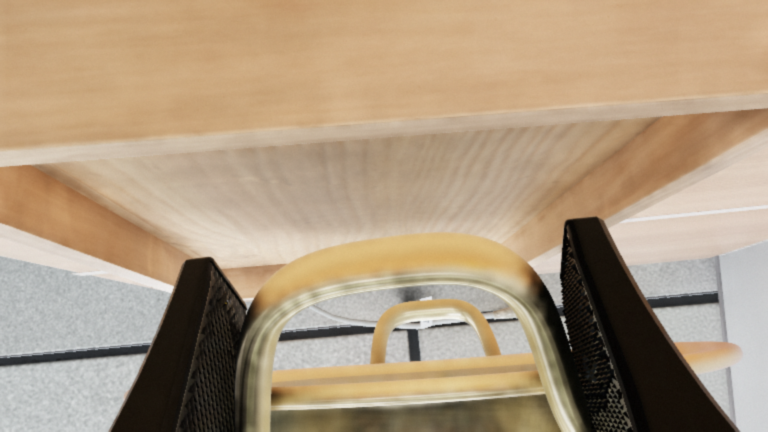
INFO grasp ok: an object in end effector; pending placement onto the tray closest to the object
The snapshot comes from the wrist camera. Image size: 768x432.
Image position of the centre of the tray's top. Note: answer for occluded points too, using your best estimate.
(360, 253)
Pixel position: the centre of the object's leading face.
(417, 282)
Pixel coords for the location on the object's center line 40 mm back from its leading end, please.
(429, 418)
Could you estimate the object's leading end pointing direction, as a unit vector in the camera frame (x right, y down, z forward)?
[-0.08, -0.98, 0.18]
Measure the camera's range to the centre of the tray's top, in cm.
22.6 cm
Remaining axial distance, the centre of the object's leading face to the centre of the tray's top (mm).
12 mm
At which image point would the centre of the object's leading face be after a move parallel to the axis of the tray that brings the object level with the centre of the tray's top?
(414, 243)
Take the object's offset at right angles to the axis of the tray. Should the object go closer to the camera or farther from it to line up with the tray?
Farther
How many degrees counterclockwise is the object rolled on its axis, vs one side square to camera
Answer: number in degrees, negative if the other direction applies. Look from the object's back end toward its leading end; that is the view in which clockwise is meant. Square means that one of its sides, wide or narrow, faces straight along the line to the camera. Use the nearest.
+2
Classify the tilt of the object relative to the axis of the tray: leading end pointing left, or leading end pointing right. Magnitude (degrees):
right, 1°
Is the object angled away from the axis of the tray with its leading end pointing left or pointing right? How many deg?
right, 1°
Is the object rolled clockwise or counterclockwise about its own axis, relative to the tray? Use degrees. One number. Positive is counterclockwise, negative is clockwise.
+7
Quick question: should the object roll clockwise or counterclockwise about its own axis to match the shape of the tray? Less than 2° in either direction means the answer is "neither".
clockwise
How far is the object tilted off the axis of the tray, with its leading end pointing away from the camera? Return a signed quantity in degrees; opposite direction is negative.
-1
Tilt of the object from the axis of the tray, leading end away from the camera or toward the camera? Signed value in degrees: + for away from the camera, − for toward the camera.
-1
